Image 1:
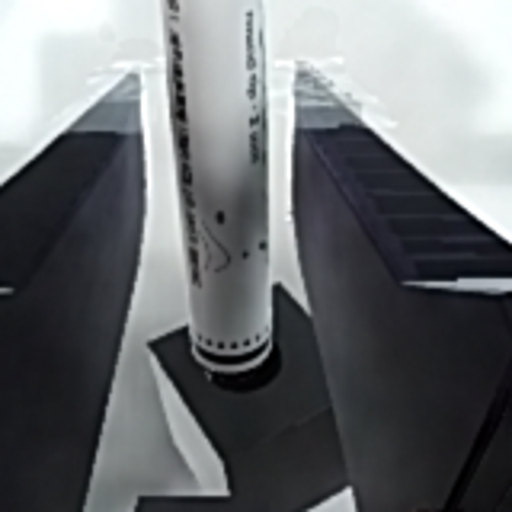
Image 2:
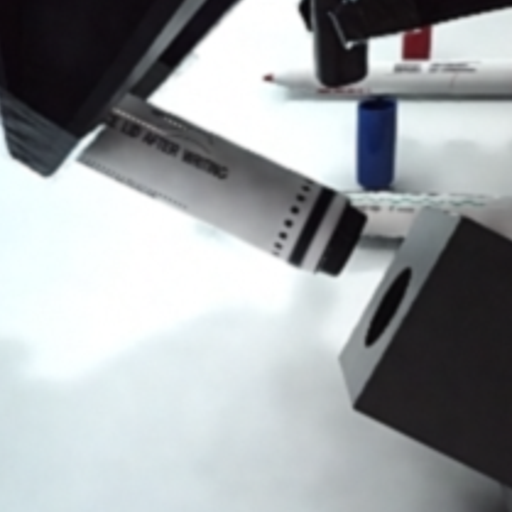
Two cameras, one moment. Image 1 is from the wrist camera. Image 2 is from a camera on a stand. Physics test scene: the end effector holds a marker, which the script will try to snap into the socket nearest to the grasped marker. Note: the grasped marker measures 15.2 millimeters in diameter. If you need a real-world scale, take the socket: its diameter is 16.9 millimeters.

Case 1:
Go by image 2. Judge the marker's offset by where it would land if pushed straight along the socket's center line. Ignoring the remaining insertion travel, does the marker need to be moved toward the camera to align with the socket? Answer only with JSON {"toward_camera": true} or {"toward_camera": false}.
{"toward_camera": false}
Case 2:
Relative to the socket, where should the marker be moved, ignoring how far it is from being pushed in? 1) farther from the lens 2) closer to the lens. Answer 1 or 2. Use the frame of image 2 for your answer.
1
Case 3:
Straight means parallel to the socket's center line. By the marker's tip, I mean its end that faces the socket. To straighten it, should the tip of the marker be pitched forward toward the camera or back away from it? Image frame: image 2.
The tip should be pitched back away from the camera.
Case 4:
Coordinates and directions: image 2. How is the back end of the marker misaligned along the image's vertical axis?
Tilted down
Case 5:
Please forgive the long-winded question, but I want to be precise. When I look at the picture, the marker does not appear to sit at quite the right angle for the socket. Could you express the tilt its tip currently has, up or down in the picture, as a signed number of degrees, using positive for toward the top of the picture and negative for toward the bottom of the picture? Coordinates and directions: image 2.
+2°
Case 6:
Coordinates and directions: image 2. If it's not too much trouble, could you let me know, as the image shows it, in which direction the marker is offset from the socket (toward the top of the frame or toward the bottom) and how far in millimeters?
Toward the top of the frame, 7 mm
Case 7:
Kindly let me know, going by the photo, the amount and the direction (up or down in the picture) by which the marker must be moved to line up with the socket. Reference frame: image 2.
Down, 7 mm
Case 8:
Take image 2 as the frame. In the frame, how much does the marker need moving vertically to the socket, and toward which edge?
7 mm, toward the bottom edge
